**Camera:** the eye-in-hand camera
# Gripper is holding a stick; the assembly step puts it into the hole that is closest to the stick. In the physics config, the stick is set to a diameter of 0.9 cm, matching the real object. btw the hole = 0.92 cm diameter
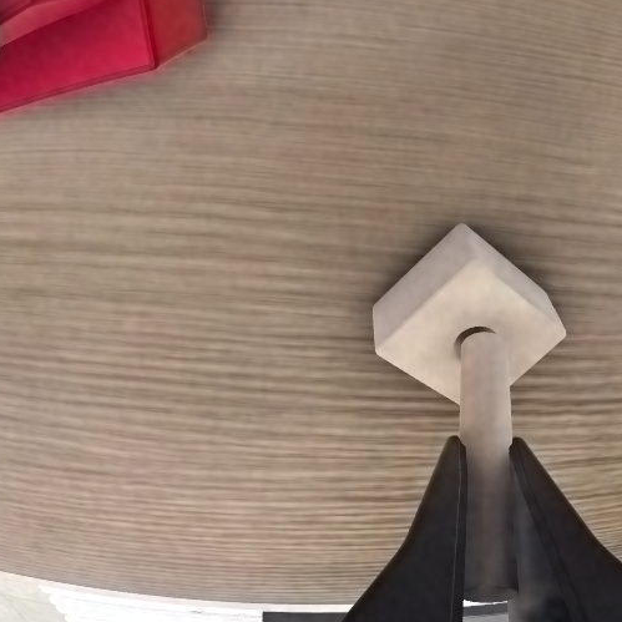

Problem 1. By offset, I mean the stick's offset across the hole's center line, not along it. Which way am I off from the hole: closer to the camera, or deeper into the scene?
Closer to the camera.
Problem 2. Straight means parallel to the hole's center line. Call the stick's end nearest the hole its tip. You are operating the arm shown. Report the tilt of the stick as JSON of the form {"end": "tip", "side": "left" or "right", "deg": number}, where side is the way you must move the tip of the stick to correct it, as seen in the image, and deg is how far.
{"end": "tip", "side": "left", "deg": 12.6}
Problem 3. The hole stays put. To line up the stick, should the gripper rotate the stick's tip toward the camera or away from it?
Rotate the tip 8.0° away from the camera.
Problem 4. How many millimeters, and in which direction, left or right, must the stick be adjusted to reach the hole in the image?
1.4 mm, left
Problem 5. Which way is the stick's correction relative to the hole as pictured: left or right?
Left
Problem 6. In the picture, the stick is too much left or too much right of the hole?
Too much right
